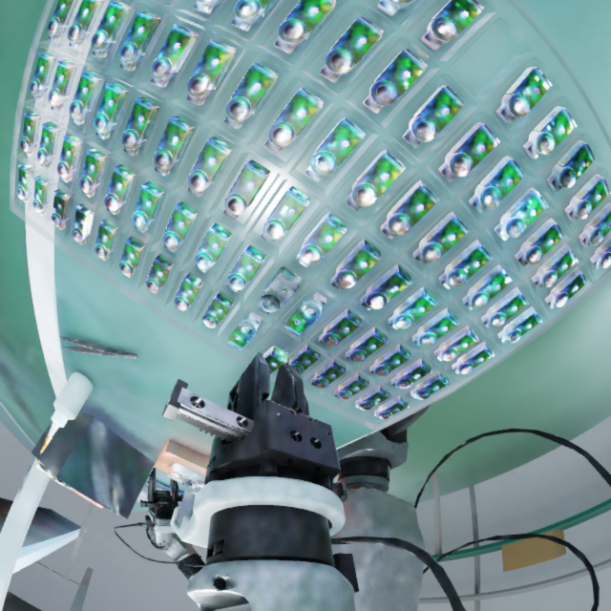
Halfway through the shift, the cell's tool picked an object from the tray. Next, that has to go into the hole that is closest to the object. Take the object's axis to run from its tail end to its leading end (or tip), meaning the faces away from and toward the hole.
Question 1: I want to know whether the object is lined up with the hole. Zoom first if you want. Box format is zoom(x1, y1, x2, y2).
zoom(210, 310, 320, 420)
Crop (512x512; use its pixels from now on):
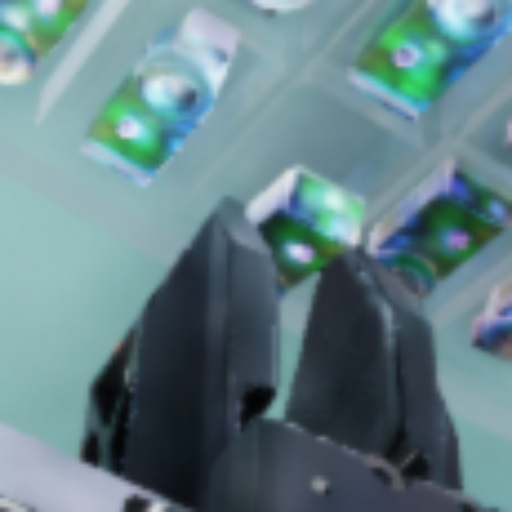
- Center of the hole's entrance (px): (293, 185)
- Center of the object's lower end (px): (280, 225)
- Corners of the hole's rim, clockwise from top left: (301, 78), (426, 152), (286, 277), (173, 215)
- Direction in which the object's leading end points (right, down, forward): [0.15, -0.71, 0.68]
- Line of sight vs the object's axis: 58.3 degrees
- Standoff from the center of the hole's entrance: 5 mm
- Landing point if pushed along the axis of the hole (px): (286, 201)
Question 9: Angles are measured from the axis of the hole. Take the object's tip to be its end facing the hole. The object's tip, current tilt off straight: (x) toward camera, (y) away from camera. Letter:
x
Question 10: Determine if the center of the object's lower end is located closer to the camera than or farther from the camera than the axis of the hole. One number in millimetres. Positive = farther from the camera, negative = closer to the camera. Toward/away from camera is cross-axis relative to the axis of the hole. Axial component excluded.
4
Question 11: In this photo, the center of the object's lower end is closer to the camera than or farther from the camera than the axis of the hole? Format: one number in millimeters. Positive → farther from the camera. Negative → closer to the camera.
4
